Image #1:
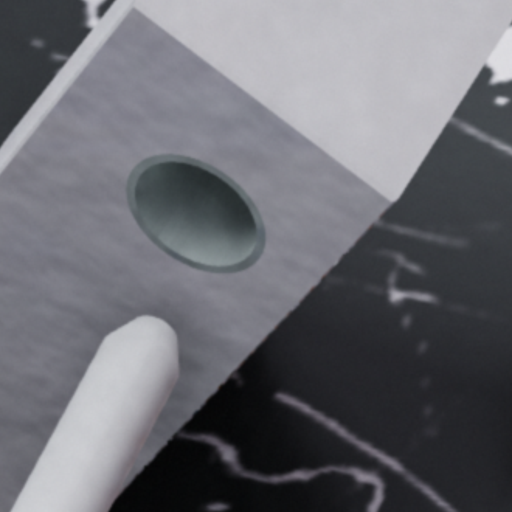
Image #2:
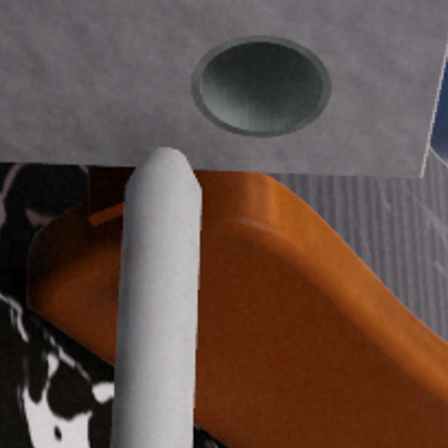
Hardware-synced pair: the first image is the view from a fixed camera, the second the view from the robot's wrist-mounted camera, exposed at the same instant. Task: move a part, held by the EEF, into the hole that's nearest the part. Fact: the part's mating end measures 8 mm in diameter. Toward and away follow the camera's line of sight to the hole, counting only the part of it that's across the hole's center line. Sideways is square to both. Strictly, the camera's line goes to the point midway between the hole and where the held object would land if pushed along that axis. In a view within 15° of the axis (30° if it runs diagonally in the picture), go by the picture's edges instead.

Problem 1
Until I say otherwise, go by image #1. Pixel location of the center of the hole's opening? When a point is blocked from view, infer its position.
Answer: (195, 214)
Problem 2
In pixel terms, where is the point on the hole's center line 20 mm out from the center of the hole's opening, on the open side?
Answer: (101, 352)
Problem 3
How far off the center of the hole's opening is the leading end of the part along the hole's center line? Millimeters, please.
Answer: 6 mm
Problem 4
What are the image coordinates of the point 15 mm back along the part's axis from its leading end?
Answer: (96, 442)
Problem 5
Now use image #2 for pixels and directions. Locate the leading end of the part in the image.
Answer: (164, 158)
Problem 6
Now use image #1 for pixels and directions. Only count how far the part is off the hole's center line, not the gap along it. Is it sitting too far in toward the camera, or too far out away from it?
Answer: Too far out away from it
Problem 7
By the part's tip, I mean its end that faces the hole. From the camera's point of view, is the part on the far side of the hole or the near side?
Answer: The far side
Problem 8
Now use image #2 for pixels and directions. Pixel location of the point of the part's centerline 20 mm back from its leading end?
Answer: (157, 325)
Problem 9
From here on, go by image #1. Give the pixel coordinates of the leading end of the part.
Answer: (155, 331)
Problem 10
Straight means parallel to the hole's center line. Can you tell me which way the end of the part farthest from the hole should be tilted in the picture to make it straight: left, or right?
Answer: Left
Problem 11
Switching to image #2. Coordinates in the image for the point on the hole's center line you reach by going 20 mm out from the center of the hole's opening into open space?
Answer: (255, 243)
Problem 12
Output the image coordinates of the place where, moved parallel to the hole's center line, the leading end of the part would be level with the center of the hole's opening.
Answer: (167, 111)
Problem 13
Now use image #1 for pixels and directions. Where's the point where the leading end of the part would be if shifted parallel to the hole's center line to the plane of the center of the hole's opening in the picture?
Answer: (184, 287)
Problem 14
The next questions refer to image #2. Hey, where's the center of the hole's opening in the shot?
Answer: (260, 88)
